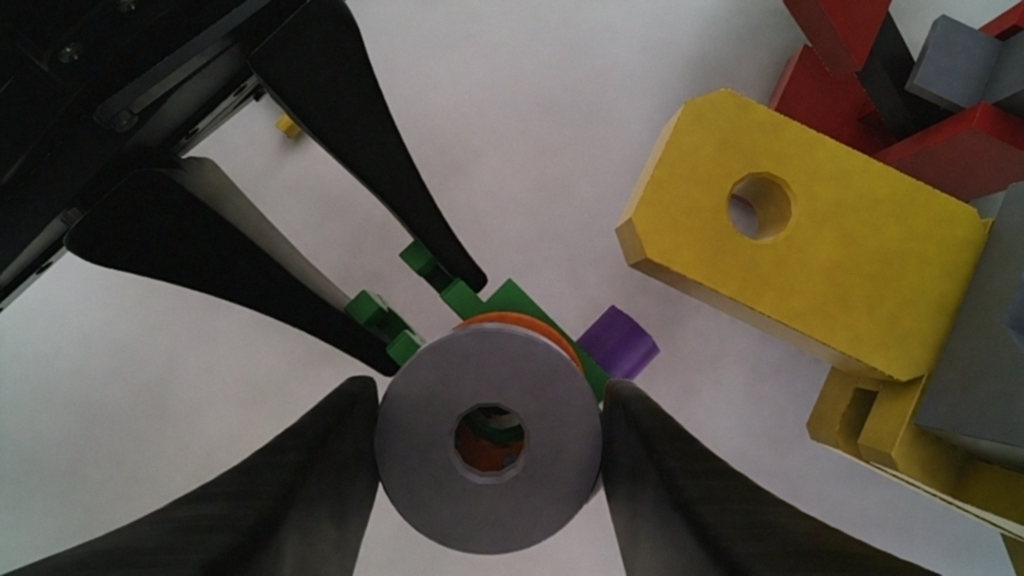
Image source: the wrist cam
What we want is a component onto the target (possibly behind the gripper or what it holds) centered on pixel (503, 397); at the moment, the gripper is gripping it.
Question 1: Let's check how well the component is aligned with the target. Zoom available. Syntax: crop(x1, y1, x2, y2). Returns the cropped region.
crop(320, 176, 720, 576)
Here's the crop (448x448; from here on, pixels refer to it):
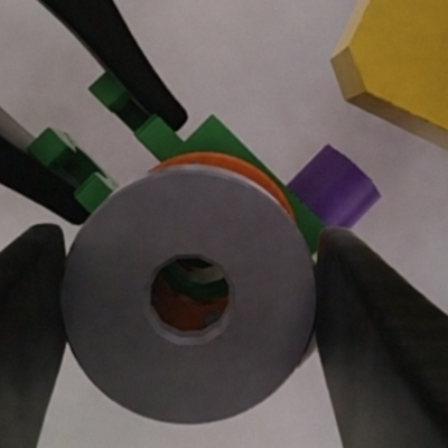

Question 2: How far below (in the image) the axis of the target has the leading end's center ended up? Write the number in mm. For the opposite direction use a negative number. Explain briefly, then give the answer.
Leading end at (190, 281), target at (205, 247)
Gap along the axis ≈ 5.0 mm
Pushed straight on, it lands at (191, 277)
Its miss has a component of 30.1 px toward the bottom of the picture
Scale that way ≈ 4.92 px/mm
Offset = 30.1 / 4.92 = 6.1 mm
=> +6.1

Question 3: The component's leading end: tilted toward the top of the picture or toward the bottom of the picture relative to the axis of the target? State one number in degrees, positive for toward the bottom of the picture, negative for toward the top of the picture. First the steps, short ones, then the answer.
Leading end at (190, 281)
10 mm back along its center line: (189, 298)
If it were straight, that would be at (189, 291)
The difference has a component of 7.8 px toward the bottom of the picture
At about 5.64 px/mm, that's 7.8 / 5.64 = 1.4 mm
Its tail end leans asin(1.4 / 10) = 8° that way, so its leading end points toward the top of the picture
=> -8

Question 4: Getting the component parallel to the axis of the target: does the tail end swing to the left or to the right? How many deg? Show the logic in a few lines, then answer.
Leading end at (190, 281)
10 mm back along its center line: (189, 298)
If it were straight, that would be at (189, 291)
The difference has a component of 0.1 px to the left
At about 5.52 px/mm, that's 0.1 / 5.52 = 0.0 mm
Its tail end leans asin(0.0 / 10) = 0° that way
=> 0 degrees

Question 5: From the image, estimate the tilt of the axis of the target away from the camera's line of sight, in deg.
6 degrees

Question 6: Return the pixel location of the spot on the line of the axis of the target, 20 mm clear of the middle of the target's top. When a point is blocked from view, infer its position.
(205, 260)

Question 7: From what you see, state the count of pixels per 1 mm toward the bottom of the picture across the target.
4.9

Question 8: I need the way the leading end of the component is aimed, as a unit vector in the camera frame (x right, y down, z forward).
[-0.02, -0.05, 1.00]

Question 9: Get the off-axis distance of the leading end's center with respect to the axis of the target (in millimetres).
6.8 mm
